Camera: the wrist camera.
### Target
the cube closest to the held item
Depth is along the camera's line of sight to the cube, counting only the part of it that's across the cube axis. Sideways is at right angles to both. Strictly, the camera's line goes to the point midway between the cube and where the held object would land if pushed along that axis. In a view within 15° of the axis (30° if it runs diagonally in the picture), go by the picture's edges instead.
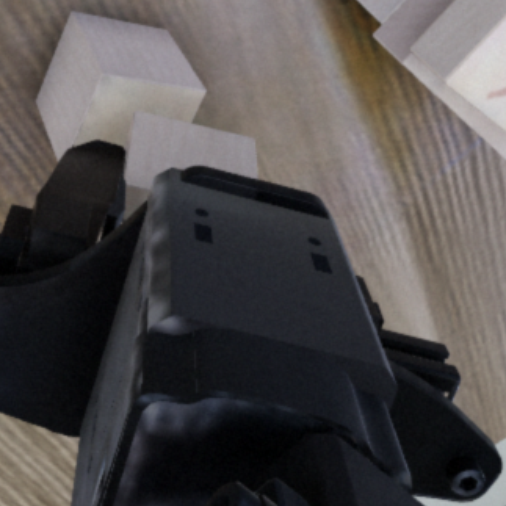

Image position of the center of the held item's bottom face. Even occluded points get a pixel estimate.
[180, 171]
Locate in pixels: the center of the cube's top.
[134, 131]
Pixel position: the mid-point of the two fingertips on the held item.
[176, 207]
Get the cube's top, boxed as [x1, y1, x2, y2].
[59, 73, 209, 183]
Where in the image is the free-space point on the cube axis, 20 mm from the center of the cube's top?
[160, 184]
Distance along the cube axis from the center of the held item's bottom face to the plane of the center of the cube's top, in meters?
0.015 m
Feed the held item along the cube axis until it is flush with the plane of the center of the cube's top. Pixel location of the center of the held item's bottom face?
[160, 133]
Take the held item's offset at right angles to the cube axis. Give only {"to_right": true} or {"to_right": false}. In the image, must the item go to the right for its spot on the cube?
{"to_right": false}
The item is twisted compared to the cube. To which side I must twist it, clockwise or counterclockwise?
Clockwise
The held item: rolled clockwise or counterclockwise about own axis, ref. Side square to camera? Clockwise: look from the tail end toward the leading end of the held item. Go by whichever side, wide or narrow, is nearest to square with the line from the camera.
clockwise
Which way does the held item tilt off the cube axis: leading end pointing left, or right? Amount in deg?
18.8 deg right
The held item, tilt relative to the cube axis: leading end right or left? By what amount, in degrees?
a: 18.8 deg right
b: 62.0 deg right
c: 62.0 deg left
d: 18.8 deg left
a
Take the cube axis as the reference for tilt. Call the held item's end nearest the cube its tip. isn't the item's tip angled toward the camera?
no
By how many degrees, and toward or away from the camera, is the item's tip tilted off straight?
13.8 degrees, away from the camera.
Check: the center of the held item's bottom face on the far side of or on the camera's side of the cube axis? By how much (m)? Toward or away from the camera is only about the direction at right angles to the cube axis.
0.005 m to the far side
